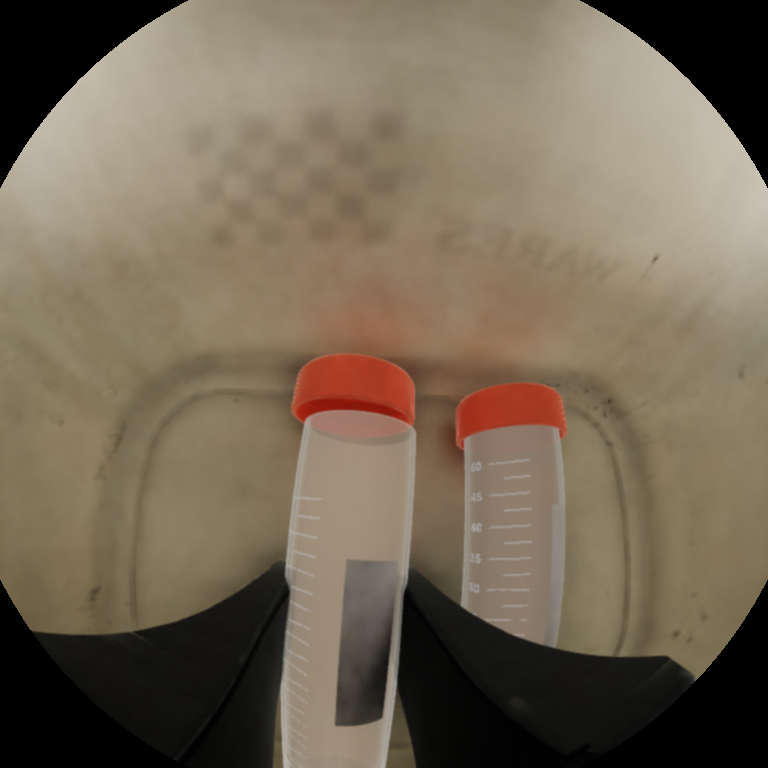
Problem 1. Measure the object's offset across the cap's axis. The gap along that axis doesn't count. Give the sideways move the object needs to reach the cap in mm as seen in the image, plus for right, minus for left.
-2.5 mm
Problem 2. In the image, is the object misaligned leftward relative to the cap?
No
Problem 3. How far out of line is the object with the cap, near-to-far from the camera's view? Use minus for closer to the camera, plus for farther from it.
-3.3 mm
